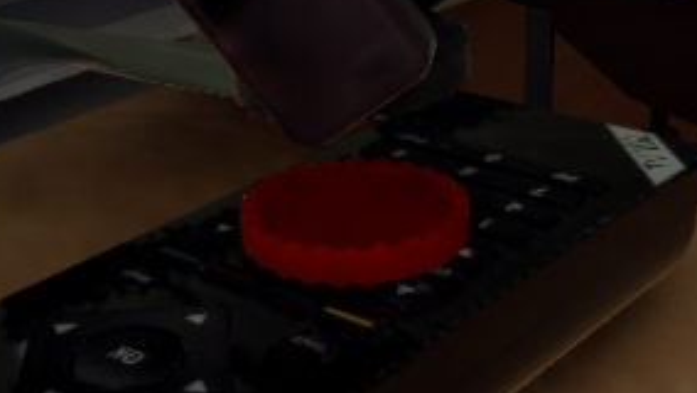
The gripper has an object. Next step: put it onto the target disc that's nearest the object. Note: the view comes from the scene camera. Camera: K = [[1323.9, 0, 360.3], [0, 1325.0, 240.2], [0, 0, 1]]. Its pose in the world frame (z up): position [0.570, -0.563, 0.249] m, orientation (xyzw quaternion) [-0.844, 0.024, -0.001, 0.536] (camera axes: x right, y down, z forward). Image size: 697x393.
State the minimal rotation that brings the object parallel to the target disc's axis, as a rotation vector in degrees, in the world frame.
[-1, 4, 0]
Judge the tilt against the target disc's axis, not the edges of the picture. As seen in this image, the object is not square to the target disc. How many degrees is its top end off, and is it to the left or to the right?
4 degrees, to the left
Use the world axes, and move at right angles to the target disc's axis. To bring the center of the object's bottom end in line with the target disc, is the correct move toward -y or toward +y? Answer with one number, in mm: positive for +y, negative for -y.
0
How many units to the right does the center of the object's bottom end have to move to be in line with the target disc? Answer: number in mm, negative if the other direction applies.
0
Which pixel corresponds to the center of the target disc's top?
(354, 198)
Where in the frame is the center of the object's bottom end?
(352, 84)
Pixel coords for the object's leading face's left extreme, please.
(235, 95)
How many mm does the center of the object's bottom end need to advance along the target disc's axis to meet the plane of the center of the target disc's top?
17 mm
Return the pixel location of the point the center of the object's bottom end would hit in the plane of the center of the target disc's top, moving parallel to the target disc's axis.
(355, 197)
